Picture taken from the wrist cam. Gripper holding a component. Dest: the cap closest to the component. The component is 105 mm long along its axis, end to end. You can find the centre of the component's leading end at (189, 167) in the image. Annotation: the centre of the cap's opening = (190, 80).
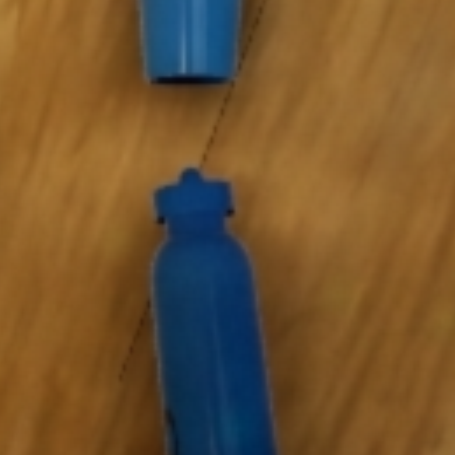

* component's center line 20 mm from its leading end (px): (203, 289)
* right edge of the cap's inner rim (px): (231, 80)
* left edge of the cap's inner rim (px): (148, 81)
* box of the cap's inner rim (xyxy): [148, 75, 231, 85]
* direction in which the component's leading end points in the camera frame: [-0.11, -0.99, 0.11]
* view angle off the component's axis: 78°
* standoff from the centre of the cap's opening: 14.8 mm
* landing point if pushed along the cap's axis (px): (189, 75)

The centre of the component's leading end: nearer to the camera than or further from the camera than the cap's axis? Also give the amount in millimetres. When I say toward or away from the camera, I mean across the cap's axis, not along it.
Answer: Unclear from this view: probably between 26.0 mm nearer and 3.0 mm nearer. I'd look again from closer, or from another side.

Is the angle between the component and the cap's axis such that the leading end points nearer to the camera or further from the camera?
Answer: further

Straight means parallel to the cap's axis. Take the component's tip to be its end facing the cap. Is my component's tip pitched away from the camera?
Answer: Yes.
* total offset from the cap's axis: 7.7 mm
